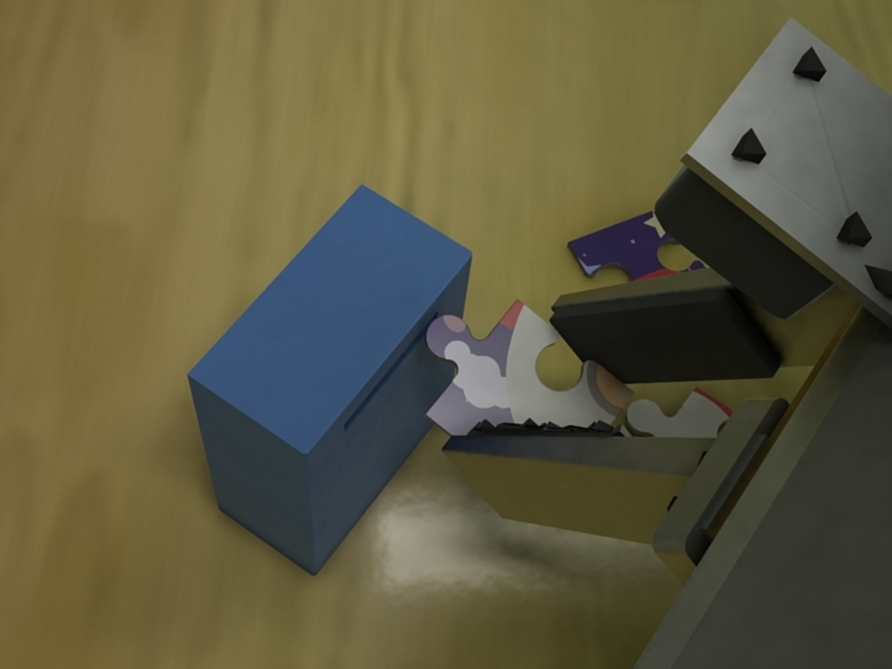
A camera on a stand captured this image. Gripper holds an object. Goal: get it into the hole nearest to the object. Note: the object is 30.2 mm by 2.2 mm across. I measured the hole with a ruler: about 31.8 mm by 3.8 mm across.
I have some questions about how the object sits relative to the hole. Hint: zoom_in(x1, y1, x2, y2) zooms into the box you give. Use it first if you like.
zoom_in(260, 120, 670, 530)
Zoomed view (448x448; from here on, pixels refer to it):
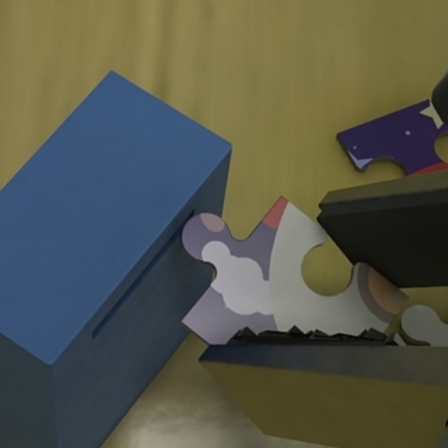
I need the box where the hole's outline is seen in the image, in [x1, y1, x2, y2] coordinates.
[92, 208, 194, 341]
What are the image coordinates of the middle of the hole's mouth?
[144, 273]
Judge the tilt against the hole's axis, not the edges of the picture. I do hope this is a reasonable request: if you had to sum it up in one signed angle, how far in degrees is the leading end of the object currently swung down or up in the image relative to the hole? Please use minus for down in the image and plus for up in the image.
+6°
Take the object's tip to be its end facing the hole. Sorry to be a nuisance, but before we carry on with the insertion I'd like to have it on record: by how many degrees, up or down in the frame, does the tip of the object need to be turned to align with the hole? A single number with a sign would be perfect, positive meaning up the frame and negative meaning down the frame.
-6°
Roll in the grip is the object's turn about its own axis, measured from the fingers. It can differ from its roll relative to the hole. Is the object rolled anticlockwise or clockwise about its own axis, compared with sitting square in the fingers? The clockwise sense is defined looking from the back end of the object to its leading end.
Anticlockwise
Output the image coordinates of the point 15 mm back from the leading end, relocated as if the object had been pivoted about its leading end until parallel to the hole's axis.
[254, 265]
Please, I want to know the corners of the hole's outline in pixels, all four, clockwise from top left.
[194, 208], [193, 218], [92, 341], [92, 332]
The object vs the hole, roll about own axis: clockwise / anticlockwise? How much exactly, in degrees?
13 degrees anticlockwise
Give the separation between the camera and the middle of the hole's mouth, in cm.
26.0 cm
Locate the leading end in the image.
[185, 222]
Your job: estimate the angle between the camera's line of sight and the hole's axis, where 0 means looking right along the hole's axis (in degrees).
75
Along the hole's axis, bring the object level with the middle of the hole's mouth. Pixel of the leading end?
[180, 218]
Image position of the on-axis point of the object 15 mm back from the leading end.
[250, 273]
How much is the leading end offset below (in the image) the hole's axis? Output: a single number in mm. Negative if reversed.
-11.9
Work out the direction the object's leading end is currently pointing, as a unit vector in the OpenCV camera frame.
[-0.78, -0.62, 0.02]
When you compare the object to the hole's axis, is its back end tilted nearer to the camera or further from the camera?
Further
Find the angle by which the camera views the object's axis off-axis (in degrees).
88
